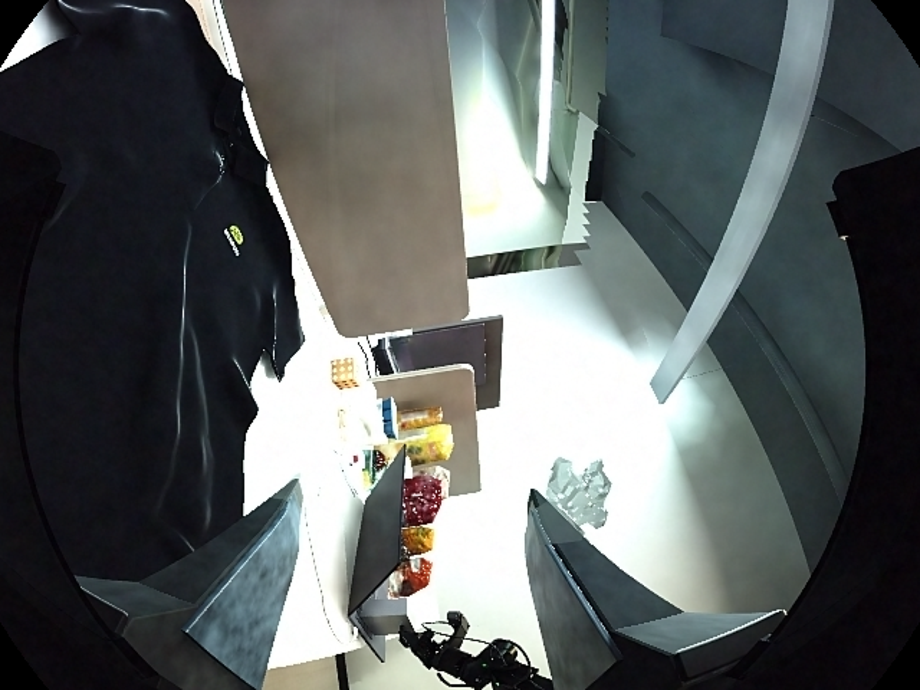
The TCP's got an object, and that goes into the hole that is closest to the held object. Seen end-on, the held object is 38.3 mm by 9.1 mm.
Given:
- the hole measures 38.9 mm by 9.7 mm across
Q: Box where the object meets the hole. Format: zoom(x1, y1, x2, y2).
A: zoom(330, 540, 480, 690)
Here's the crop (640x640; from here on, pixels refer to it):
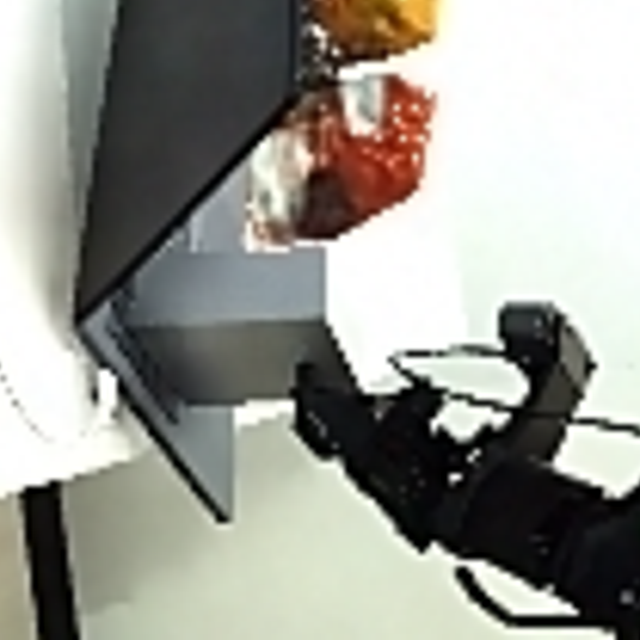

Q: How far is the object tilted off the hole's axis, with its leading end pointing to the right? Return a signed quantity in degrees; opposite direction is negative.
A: 4
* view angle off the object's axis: 63 deg
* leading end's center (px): (319, 377)
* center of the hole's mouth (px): (304, 362)
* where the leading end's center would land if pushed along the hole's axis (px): (319, 372)
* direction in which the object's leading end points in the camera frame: [-0.03, -0.33, 0.95]

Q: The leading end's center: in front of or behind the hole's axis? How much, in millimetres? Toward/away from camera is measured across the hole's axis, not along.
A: Can't tell exactly from this view: probably between 6 mm in front and 23 mm behind. A closer look or another angle would help.
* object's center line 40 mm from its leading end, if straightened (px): (319, 445)
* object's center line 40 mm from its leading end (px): (313, 445)

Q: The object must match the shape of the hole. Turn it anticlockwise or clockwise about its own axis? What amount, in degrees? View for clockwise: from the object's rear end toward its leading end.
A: Can't tell exactly from this view: probably between 13 deg clockwise and 24 deg anticlockwise. I'd look again from closer, or from another side.
